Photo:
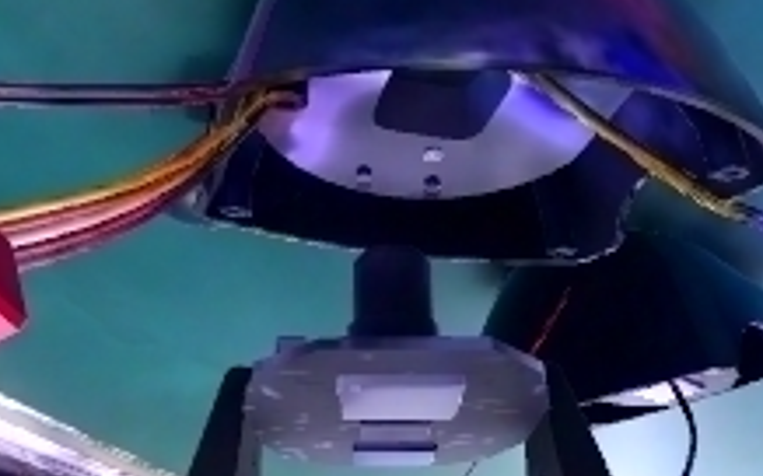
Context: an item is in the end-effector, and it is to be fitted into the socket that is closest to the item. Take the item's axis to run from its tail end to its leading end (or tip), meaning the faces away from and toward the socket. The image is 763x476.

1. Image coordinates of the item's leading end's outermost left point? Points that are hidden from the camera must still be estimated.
(352, 259)
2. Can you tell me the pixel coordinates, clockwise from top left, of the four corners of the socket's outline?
(401, 49), (522, 71), (474, 143), (365, 126)
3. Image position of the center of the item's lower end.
(391, 257)
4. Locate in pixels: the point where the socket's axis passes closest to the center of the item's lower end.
(453, 255)
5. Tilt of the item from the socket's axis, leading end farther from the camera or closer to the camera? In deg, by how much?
3° closer
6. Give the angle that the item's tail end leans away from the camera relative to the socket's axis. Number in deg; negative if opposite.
+3
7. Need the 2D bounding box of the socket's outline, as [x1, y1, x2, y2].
[365, 49, 522, 143]
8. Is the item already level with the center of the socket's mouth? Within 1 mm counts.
no
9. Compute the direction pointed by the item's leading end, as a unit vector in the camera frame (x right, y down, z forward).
[-0.01, -0.88, 0.47]
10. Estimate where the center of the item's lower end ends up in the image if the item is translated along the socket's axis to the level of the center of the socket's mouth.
(385, 102)
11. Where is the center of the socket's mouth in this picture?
(440, 100)
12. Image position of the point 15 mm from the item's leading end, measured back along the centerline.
(393, 351)
